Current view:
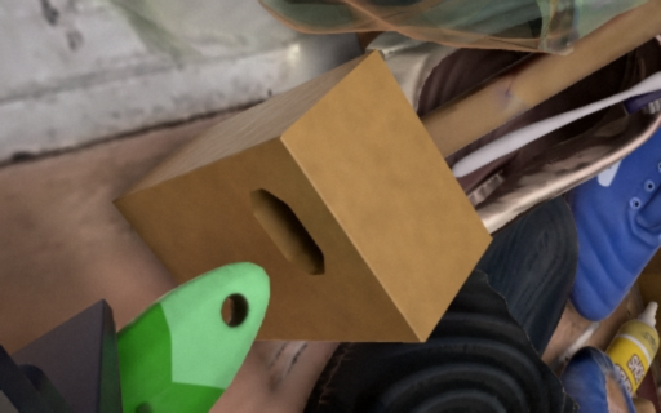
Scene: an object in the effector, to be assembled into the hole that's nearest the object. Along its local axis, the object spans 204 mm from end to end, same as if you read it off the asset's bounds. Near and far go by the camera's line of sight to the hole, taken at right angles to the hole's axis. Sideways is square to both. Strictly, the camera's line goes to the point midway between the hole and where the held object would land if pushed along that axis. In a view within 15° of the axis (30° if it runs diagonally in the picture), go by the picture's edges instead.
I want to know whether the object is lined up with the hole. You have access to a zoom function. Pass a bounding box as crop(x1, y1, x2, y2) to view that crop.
crop(70, 63, 420, 413)
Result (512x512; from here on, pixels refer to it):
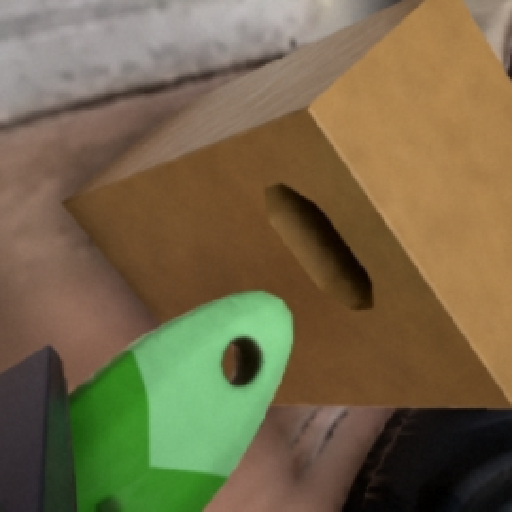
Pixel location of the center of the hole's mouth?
(318, 249)
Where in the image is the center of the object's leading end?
(279, 305)
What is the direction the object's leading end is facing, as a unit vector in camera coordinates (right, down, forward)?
[0.52, -0.55, 0.65]
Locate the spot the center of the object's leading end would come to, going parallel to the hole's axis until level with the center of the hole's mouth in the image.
(326, 255)
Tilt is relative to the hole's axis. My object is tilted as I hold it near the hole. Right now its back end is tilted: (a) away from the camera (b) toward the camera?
b
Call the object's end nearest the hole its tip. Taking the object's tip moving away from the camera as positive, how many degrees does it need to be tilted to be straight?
-6°
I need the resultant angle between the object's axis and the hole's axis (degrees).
6°
